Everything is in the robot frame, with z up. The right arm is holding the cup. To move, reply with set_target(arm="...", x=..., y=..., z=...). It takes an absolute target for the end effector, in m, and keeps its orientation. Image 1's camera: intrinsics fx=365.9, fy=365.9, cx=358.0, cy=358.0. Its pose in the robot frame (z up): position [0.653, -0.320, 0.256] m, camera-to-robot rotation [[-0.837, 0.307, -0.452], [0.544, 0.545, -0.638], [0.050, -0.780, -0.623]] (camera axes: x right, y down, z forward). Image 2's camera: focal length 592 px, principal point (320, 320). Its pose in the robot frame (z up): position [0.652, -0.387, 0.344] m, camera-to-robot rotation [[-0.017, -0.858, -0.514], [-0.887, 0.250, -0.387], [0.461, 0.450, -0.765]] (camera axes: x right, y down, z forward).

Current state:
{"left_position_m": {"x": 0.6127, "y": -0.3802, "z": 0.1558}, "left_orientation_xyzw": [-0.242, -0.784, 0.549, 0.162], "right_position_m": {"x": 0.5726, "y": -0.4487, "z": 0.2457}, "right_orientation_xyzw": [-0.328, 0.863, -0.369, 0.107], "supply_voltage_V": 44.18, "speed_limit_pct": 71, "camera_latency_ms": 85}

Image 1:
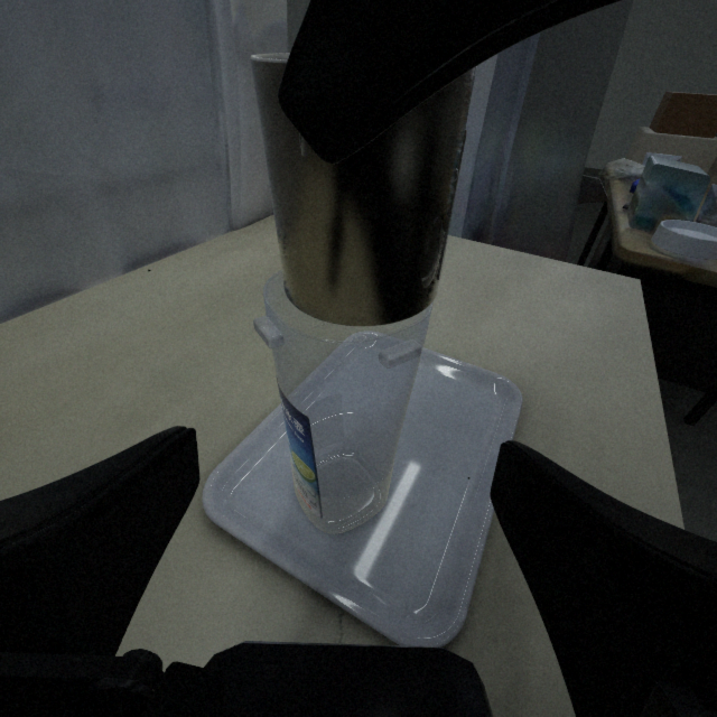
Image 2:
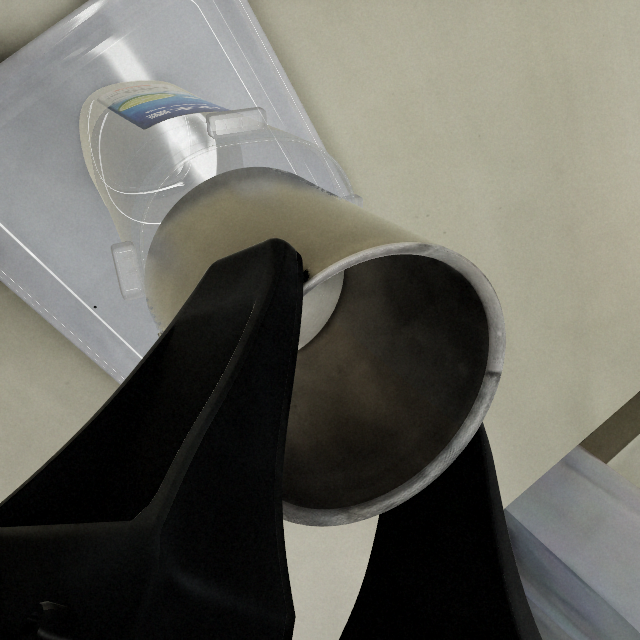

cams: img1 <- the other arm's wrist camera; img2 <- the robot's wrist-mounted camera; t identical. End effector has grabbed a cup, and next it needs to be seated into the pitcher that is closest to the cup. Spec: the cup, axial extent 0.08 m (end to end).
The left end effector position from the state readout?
{"x": 0.6127, "y": -0.3802, "z": 0.1558}
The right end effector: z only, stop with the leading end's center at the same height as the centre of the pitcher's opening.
set_target(arm="right", x=0.5726, y=-0.4487, z=0.2393)
